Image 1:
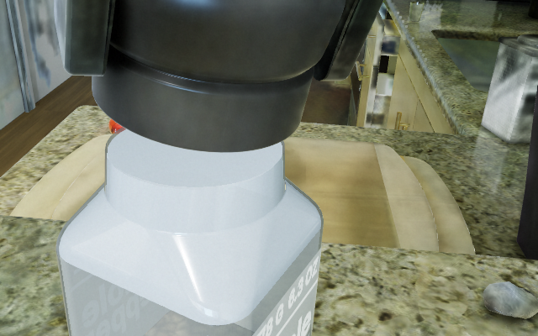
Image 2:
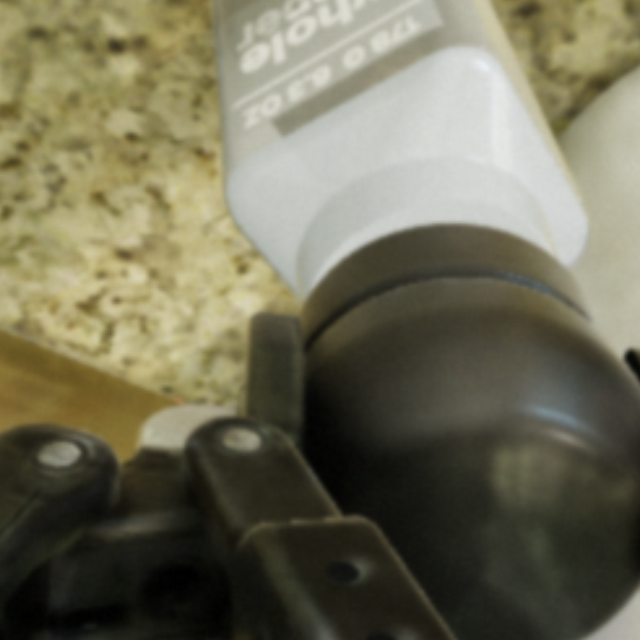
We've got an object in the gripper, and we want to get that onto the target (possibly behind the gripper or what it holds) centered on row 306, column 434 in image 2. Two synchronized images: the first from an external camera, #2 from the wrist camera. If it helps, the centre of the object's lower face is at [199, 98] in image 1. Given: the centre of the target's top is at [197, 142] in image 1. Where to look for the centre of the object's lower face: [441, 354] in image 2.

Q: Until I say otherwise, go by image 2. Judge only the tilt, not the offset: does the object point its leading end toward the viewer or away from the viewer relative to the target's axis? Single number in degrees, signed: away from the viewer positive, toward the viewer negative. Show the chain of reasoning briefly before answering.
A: If it were straight, the object would be seen about 46° from end-on
It's seen about 36° from end-on
Its back end leans 46 - 36 = 10° toward the viewer, so its leading end points away from the viewer
So: 10
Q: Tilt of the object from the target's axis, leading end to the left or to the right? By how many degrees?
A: 3° right
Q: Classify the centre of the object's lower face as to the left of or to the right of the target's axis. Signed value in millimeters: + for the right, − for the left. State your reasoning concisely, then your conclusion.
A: Leading end at [441, 354], target at [434, 306]
Gap along the axis ≈ 11.1 mm
Pushed straight on, it lands at [429, 306]
Its miss has a component of 5.0 px to the left
Scale that way ≈ 6.2 px/mm
Offset = 5.0 / 6.2 = 0.8 mm
So: -0.8
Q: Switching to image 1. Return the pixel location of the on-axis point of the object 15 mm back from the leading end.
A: [208, 35]
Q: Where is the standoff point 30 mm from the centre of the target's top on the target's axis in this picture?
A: [194, 14]
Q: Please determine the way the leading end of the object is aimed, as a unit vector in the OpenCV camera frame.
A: [-0.19, 0.83, 0.53]
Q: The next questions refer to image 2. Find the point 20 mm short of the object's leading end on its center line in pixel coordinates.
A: [457, 438]
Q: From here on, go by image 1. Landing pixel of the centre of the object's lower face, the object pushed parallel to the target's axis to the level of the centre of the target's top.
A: [200, 142]
